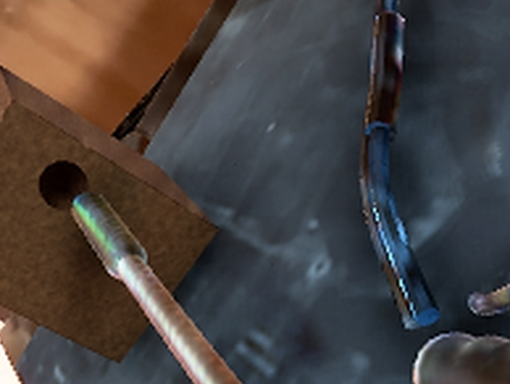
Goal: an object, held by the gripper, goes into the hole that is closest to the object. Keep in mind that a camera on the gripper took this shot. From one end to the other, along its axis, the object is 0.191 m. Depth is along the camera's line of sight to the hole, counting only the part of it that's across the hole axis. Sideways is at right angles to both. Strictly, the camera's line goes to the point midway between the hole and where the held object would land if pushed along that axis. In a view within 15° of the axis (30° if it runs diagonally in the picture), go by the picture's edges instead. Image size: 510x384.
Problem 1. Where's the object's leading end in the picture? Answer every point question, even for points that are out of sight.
(89, 207)
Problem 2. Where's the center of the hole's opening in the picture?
(63, 185)
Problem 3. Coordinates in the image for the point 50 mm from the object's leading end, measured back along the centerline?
(158, 306)
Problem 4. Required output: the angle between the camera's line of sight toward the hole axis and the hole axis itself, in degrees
21 degrees
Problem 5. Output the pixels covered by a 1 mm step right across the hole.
4.2
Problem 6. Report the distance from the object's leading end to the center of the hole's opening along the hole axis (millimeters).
0.5 mm
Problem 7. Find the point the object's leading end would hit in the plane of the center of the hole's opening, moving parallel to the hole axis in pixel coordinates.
(88, 206)
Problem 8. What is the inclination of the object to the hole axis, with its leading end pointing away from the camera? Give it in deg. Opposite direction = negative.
-3
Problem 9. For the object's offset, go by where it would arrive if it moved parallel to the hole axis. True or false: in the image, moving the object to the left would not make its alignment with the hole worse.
True
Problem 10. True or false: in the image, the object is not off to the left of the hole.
True
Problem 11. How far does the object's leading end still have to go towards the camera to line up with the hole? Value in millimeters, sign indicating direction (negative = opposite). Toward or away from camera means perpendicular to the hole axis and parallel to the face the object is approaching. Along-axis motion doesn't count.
7.9
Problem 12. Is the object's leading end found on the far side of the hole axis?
yes
